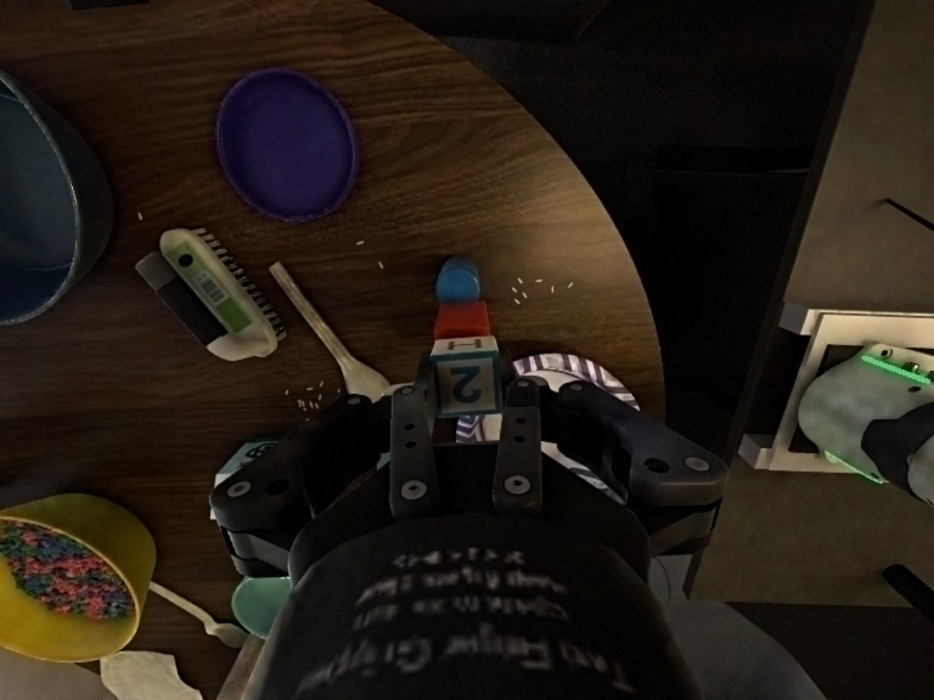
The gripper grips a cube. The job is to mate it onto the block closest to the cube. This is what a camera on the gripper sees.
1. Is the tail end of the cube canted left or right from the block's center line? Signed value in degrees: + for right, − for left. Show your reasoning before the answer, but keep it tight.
Leading end at x=467, y=365
30 mm back along its center line: x=467, y=385
If it were straight, that would be at x=466, y=391
The difference has a component of 0.1 px left
At about 2.22 px/mm, that's 0.1 / 2.22 = 0.0 mm
Its tail end leans asin(0.0 / 30) = 0° that way
Final answer: 0
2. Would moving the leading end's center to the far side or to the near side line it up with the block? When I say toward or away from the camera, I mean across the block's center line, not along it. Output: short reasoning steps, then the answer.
Leading end at x=467, y=365, block at x=462, y=354
Gap along the axis ≈ 9.1 mm
Pushed straight on, it lands at x=467, y=359
Its miss has a component of 4.6 px to the far side
Scale that way ≈ 1.72 px/mm
Offset = 4.6 / 1.72 = 2.7 mm
Final answer: Near side
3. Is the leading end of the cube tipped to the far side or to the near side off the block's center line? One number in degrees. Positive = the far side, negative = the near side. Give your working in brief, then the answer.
Leading end at x=467, y=365
30 mm back along its center line: x=467, y=385
If it were straight, that would be at x=466, y=391
The difference has a component of 6.0 px to the near side
At about 2.0 px/mm, that's 6.0 / 2.0 = 3.0 mm
Its tail end leans asin(3.0 / 30) = 6° that way, so its leading end points to the far side
Final answer: 6
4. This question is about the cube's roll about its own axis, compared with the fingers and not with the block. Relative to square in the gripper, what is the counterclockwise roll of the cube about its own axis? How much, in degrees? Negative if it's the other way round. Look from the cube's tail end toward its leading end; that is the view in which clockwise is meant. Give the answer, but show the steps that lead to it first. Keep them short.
Across its leading end, its midline runs from x=438, y=367 to x=496, y=363
Square in the fingers, that would run from x=438, y=367 to x=496, y=364
So it's rolled about 1° counterclockwise
Final answer: 1
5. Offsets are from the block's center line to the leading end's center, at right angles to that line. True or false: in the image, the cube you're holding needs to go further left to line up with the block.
True
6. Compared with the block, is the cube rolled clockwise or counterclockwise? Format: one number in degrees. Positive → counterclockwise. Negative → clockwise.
2
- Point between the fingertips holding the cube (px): x=466, y=367
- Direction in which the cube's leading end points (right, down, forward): [0.00, -0.26, 0.97]
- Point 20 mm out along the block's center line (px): x=462, y=369
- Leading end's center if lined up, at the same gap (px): x=462, y=360
